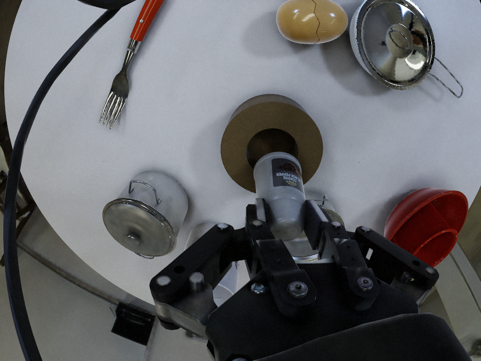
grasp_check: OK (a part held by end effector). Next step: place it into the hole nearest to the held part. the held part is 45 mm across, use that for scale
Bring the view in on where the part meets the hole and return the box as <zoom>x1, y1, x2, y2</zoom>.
<zoom>170, 90, 350, 270</zoom>
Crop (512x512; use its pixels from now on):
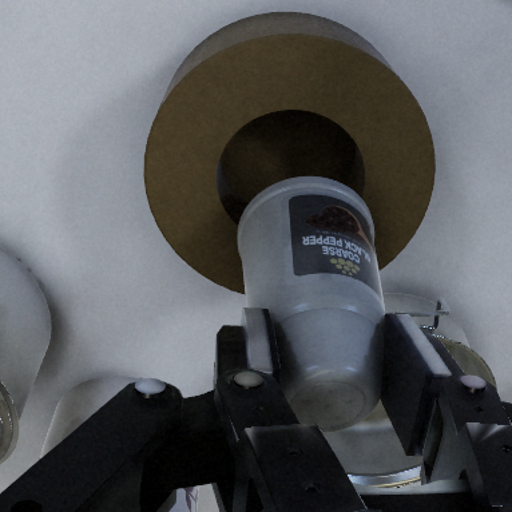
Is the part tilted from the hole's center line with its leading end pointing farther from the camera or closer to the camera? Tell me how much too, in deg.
closer, 7.0°
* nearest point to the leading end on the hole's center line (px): (292, 187)
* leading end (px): (305, 232)
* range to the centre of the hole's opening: 20.6 cm
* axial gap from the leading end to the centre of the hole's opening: 5 mm
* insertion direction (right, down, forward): [0.07, -0.53, 0.85]
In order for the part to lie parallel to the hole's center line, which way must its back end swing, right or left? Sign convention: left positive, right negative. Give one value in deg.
+0.1
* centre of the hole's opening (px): (291, 180)
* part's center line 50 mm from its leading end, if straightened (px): (317, 326)
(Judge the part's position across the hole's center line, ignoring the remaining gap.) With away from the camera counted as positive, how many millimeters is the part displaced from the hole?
17 mm
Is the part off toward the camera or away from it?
away
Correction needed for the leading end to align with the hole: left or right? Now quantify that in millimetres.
left, 2 mm
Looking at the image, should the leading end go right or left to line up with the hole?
left
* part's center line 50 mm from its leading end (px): (319, 342)
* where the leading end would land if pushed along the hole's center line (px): (304, 224)
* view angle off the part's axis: 36.9°
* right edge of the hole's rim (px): (365, 171)
